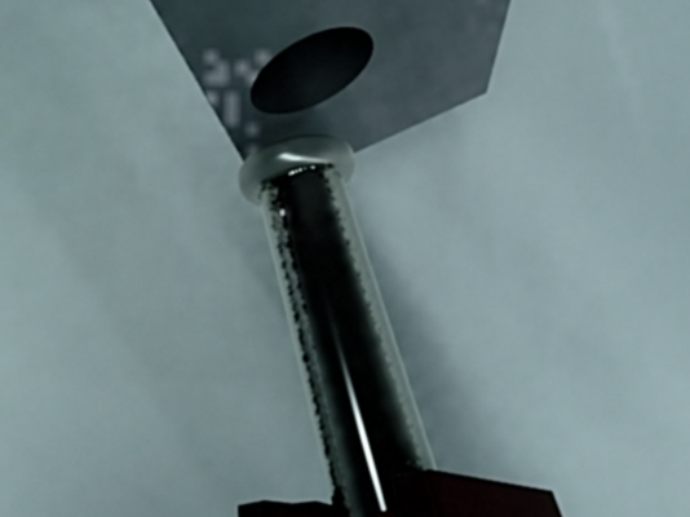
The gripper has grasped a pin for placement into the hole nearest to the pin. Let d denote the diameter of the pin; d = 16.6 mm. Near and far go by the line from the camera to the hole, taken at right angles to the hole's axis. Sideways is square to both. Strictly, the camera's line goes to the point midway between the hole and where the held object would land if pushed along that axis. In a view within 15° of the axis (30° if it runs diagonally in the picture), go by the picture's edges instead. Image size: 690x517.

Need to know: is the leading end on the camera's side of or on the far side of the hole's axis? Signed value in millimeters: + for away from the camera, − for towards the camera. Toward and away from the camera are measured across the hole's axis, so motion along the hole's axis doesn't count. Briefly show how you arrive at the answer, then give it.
Leading end at [293, 162], hole at [311, 73]
Gap along the axis ≈ 7.4 mm
Pushed straight in, it lands at [272, 121]
Its miss has a component of 24.2 px away from the camera
Scale that way ≈ 3.34 px/mm
Offset = 24.2 / 3.34 = 7.2 mm
=> +7.2

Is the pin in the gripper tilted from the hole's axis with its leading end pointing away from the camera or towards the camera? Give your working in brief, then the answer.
If it were straight, the pin would be seen about 67° from end-on
It's seen about 64° from end-on
Its rear end leans 67 - 64 = 3° towards the camera, so its leading end points away from the camera
=> away

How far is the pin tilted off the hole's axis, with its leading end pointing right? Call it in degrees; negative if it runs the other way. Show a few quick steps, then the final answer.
Leading end at [293, 162]
30 mm back along its center line: [355, 383]
If it were straight, that would be at [396, 372]
The difference has a component of 41.1 px left
At about 8.49 px/mm, that's 41.1 / 8.49 = 4.8 mm
Its rear end leans asin(4.8 / 30) = 9° that way, so its leading end points right
=> +9
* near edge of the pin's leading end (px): [278, 137]
